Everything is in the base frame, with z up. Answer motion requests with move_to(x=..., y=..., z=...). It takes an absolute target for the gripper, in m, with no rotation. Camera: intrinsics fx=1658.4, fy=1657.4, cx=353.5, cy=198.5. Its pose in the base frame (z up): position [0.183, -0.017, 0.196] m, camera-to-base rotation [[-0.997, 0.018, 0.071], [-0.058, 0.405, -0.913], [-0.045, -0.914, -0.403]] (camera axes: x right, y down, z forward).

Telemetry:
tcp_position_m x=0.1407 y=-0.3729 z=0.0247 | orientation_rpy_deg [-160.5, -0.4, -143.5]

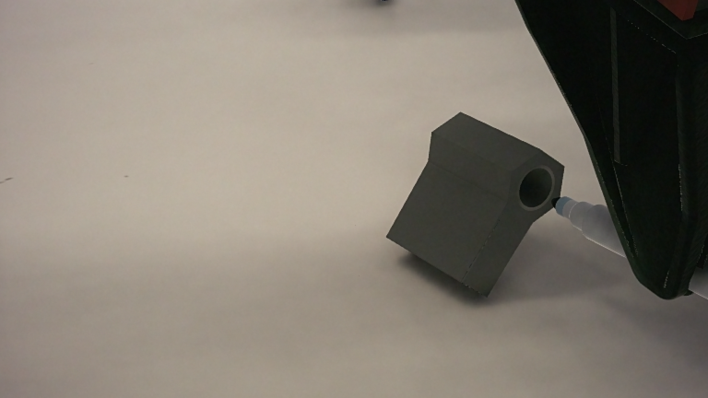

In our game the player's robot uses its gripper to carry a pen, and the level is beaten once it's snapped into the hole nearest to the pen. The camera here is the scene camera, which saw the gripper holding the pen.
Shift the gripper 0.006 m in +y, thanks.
move_to(x=0.1407, y=-0.3669, z=0.0247)

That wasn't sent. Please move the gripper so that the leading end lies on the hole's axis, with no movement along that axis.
move_to(x=0.1418, y=-0.3721, z=0.0268)
